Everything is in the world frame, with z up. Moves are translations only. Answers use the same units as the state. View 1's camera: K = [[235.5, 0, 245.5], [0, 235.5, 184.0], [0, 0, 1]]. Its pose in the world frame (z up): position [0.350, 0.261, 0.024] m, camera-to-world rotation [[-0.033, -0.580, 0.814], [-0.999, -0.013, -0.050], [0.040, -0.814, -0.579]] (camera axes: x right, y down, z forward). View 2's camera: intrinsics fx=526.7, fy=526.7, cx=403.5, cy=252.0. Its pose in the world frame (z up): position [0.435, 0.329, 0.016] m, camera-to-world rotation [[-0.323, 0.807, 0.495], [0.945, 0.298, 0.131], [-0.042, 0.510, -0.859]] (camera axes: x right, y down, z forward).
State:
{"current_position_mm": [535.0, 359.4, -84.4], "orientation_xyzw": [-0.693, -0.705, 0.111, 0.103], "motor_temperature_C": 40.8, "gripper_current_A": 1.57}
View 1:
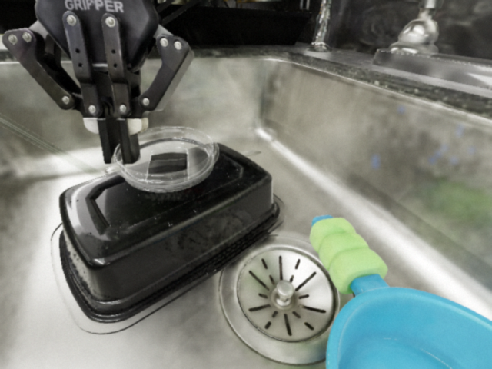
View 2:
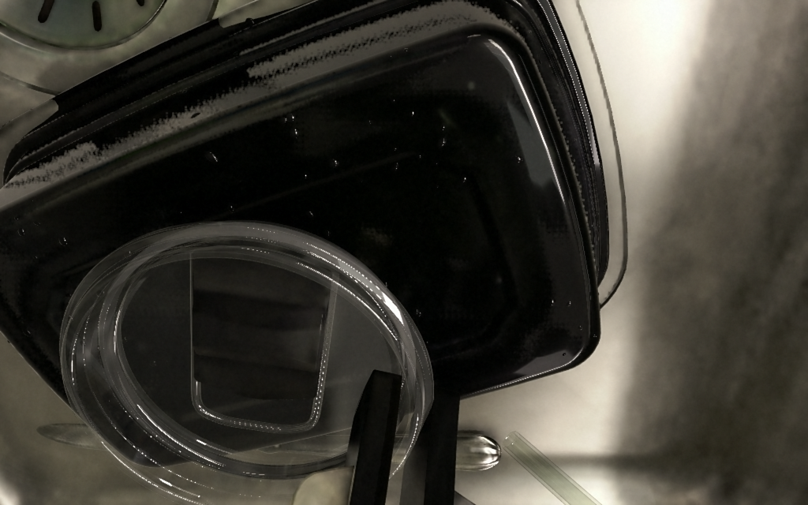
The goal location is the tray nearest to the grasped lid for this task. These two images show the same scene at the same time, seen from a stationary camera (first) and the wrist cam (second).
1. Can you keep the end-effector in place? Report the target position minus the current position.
[0.0, 0.0, 0.0]
